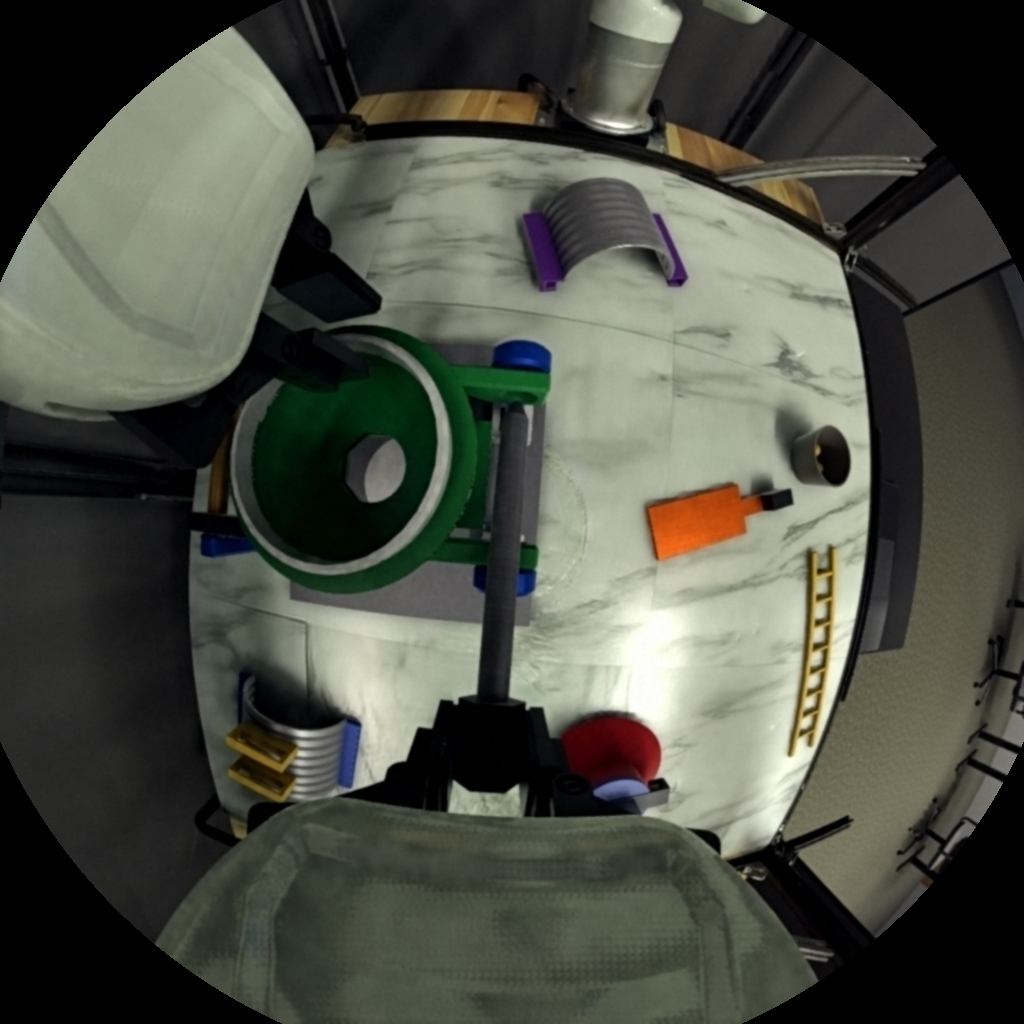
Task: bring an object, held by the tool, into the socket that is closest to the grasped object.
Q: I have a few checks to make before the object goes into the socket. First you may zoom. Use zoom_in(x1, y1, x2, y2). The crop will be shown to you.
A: zoom_in(470, 370, 580, 480)
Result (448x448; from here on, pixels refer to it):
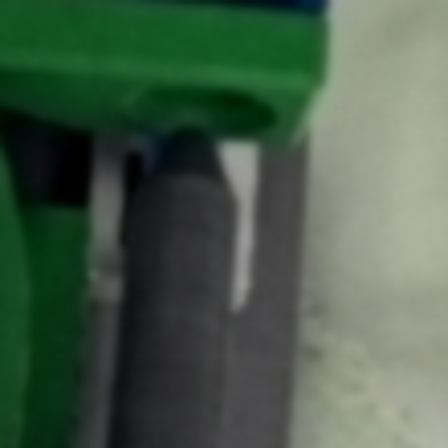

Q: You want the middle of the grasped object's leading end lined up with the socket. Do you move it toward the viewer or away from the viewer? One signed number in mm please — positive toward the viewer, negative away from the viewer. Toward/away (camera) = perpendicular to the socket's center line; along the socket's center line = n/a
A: -1.9

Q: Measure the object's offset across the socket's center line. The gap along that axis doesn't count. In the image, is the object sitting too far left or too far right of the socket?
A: Left

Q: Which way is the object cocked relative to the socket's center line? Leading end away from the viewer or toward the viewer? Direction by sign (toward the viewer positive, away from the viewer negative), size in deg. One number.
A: -17

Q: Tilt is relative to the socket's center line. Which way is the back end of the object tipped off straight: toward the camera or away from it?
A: The back end is tipped toward the camera.

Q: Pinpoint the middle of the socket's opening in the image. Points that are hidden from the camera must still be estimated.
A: (199, 110)

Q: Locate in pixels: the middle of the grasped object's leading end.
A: (191, 134)

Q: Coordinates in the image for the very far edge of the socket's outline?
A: (197, 132)

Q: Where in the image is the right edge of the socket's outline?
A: (271, 117)

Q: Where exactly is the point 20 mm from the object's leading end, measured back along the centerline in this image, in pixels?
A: (178, 289)

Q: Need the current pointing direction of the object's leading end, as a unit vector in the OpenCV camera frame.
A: [0.08, -0.95, 0.31]

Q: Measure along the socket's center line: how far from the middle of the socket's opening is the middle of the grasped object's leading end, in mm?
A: 3.5 mm

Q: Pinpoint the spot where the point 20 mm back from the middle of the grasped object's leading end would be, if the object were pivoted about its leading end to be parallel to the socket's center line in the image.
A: (177, 308)

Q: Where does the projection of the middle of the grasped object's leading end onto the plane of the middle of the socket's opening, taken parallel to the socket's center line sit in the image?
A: (193, 105)
